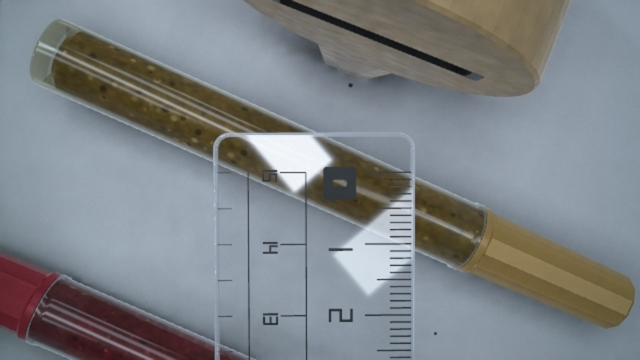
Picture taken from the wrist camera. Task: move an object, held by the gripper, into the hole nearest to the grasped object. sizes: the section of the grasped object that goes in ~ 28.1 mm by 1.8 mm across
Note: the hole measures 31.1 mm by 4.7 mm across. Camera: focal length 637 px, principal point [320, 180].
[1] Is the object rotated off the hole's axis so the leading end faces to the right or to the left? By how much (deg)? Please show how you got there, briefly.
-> Leading end at [314, 132]
20 mm back along its center line: [314, 274]
If it were straight, that would be at [264, 266]
The difference has a component of 50.5 px to the right
At about 7.11 px/mm, that's 50.5 / 7.11 = 7.1 mm
Its back end leans asin(7.1 / 20) = 21° that way, so its leading end points to the left
So: left, 21°
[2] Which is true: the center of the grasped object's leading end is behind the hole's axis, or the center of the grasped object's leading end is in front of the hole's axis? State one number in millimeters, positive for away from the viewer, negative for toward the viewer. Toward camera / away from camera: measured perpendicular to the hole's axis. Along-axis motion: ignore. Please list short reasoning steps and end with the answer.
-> Leading end at [314, 132], hole at [375, 37]
Gap along the axis ≈ 17.2 mm
Pushed straight in, it lands at [357, 16]
Its miss has a component of 12.9 px toward the viewer
Scale that way ≈ 1.58 px/mm
Offset = 12.9 / 1.58 = 8.2 mm
So: -8.2
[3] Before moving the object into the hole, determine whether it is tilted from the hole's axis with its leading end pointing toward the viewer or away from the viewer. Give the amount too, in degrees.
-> toward, 1°
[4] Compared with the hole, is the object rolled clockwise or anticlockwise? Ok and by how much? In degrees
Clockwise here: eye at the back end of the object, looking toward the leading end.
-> anticlockwise, 3°
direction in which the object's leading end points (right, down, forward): [0.00, -1.00, -0.03]
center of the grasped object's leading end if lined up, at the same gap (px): [335, 143]
